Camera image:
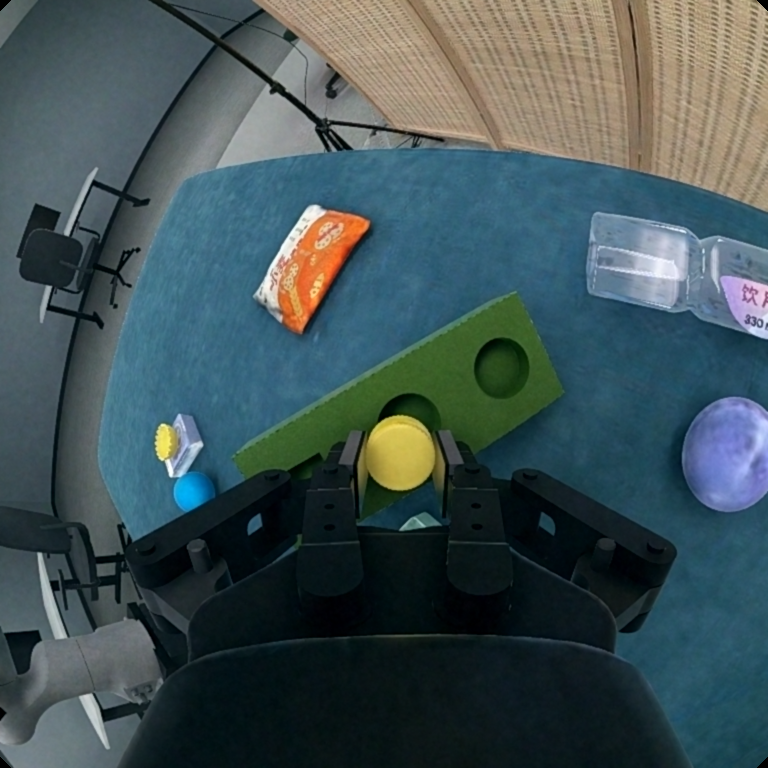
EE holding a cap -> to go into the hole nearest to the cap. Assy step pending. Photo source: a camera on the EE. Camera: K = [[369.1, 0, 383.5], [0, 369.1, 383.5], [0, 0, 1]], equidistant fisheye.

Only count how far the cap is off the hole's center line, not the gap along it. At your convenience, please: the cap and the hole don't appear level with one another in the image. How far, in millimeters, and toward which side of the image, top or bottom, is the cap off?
Toward the bottom, 9 mm
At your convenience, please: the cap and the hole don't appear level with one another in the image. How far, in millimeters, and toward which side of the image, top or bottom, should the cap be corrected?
Toward the top, 9 mm
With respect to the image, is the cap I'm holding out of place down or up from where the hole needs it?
down
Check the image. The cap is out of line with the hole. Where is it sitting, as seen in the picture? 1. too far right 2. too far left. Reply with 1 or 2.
2
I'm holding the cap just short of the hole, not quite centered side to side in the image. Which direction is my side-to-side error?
Leftward.
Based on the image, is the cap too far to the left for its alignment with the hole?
Yes
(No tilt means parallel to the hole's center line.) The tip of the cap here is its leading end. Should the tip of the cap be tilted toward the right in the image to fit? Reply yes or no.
no
